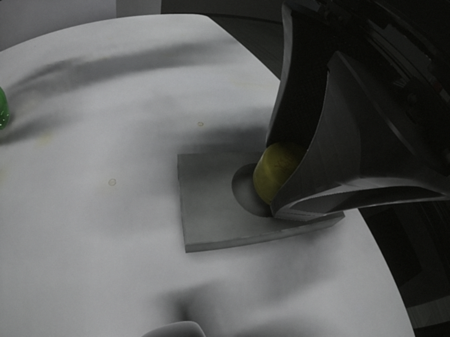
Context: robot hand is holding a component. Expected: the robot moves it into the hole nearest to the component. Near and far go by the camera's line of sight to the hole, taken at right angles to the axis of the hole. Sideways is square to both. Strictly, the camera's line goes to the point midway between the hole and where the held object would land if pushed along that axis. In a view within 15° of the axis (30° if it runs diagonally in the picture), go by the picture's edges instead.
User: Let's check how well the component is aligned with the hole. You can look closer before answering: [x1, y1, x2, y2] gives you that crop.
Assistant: [200, 120, 350, 270]
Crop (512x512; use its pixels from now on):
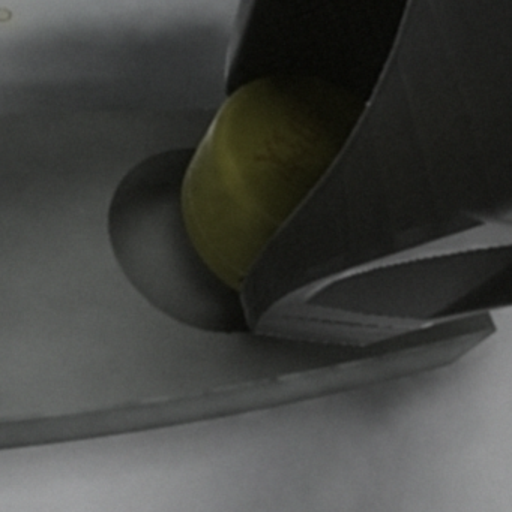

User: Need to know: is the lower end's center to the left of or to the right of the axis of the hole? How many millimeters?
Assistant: 6.7 mm right

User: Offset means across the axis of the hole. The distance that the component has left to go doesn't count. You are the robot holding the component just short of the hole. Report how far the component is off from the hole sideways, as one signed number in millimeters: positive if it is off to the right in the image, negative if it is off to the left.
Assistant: +6.7 mm

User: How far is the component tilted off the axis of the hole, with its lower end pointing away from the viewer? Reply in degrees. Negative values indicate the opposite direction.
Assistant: 4

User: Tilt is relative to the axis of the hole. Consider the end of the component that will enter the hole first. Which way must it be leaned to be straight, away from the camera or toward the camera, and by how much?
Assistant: Toward the camera, 4°

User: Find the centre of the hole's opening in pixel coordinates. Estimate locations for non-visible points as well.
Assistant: (215, 233)

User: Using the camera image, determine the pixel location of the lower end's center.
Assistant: (278, 214)

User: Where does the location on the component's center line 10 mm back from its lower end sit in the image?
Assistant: (303, 179)

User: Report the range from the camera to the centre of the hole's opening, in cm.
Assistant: 11.3 cm

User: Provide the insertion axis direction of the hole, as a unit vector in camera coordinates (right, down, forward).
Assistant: [-0.17, 0.60, 0.78]

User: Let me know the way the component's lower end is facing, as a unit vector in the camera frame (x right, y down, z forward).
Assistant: [-0.15, 0.55, 0.82]

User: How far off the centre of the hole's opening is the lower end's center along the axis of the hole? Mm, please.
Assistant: 6.7 mm

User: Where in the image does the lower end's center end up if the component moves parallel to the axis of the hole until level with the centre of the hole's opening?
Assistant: (262, 237)

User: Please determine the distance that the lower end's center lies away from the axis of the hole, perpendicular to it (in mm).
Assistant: 8.1
